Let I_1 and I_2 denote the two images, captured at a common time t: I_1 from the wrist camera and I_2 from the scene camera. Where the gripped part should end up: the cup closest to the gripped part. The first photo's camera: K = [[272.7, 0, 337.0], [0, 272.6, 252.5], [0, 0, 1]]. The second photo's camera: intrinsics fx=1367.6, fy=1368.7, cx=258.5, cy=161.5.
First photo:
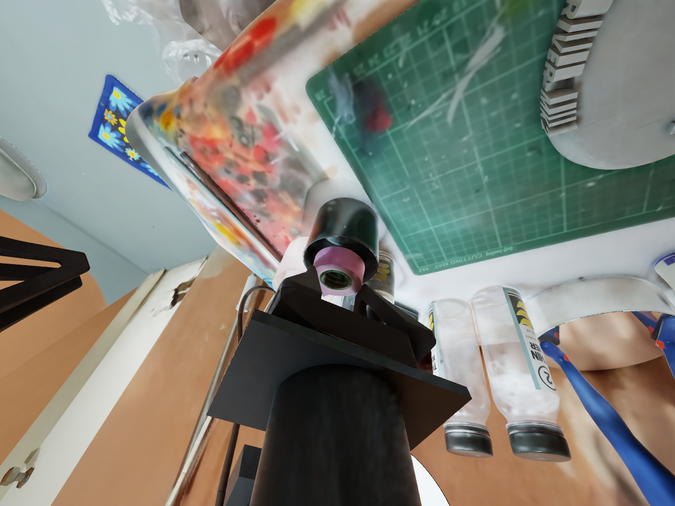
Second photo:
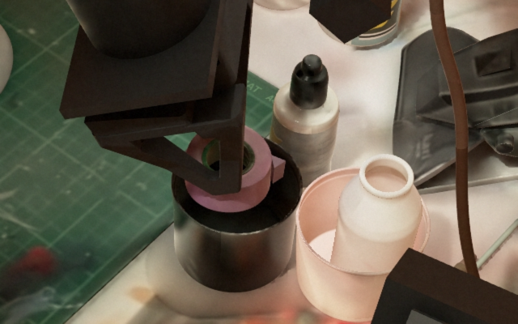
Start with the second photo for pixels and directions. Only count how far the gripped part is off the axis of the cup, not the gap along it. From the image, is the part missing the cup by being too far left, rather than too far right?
Yes

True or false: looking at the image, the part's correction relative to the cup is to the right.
True

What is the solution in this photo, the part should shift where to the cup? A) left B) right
B

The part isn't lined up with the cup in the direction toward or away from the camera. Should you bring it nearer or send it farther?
Farther
